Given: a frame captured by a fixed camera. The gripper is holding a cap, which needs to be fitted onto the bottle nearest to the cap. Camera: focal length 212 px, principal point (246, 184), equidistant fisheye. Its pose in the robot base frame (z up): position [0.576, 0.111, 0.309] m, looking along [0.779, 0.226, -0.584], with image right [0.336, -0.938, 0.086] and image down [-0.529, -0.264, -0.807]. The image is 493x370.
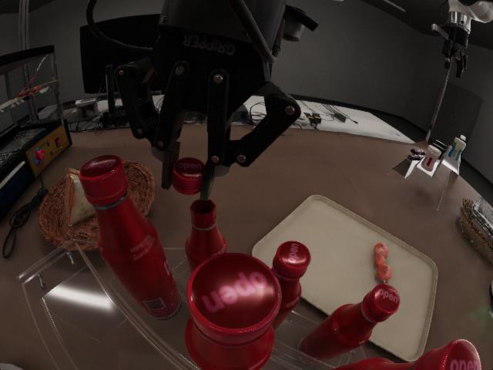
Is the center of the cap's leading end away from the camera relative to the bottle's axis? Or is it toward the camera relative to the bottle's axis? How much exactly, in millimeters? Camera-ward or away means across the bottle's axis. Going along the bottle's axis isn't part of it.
Away, 3.5 mm
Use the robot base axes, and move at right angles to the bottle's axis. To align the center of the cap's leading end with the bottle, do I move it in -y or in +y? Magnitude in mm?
-y, 11.3 mm
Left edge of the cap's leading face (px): (171, 181)
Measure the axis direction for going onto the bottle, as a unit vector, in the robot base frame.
[0.00, 0.00, -1.00]
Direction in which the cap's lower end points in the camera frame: [-0.25, 0.67, 0.70]
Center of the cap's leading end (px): (188, 182)
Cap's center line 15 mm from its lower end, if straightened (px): (187, 167)
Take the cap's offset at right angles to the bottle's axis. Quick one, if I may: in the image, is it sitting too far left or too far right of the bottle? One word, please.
left
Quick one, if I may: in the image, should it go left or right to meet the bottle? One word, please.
right
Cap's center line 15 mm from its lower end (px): (189, 169)
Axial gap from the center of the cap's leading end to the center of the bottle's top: 26.5 mm
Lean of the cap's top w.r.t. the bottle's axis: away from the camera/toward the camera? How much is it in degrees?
Toward, 12°
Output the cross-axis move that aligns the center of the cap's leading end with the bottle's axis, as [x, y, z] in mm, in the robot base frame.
[3.3, -11.3, 0.0]
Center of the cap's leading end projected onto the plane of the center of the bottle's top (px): (190, 204)
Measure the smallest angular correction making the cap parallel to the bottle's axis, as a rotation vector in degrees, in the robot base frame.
[-12, 6, 0]
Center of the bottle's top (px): (202, 206)
